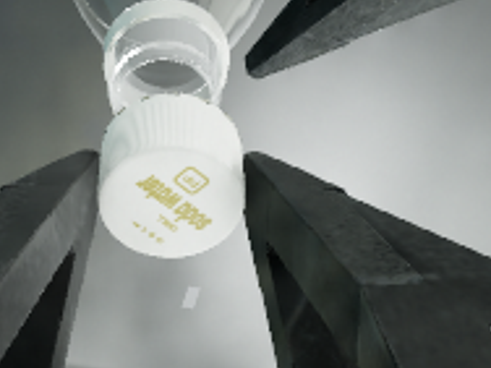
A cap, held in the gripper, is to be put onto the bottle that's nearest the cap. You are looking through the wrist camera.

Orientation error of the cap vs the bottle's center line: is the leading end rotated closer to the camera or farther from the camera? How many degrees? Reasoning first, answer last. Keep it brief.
Leading end at (171, 151)
10 mm back along its center line: (171, 179)
If it were straight, that would be at (171, 178)
The difference has a component of 1.0 px farther from the camera
At about 3.87 px/mm, that's 1.0 / 3.87 = 0.3 mm
Its tail end leans asin(0.3 / 10) = 2° that way, so its leading end points closer to the camera
Final answer: closer, 2°

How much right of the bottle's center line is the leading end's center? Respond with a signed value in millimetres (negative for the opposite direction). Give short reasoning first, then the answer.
Leading end at (171, 151), bottle at (164, 102)
Gap along the axis ≈ 13.6 mm
Pushed straight on, it lands at (172, 117)
Its miss has a component of 8.1 px right
Scale that way ≈ 4.34 px/mm
Offset = 8.1 / 4.34 = 1.9 mm
Final answer: 1.9

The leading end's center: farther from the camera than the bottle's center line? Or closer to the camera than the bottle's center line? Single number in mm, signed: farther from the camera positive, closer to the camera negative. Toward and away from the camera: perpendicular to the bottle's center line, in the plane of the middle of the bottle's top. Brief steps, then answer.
Leading end at (171, 151), bottle at (164, 102)
Gap along the axis ≈ 13.6 mm
Pushed straight on, it lands at (172, 117)
Its miss has a component of 15.5 px farther from the camera
Scale that way ≈ 3.68 px/mm
Offset = 15.5 / 3.68 = 4.2 mm
Final answer: 4.2

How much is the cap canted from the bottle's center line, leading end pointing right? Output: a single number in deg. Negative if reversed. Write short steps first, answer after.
Leading end at (171, 151)
10 mm back along its center line: (171, 179)
If it were straight, that would be at (171, 178)
The difference has a component of 0.4 px right
At about 4.84 px/mm, that's 0.4 / 4.84 = 0.1 mm
Its tail end leans asin(0.1 / 10) = 1° that way, so its leading end points left
Final answer: -1

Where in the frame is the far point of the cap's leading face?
(170, 205)

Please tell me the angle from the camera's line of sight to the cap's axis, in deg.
36°

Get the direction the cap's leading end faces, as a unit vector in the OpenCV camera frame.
[-0.05, -0.55, 0.83]
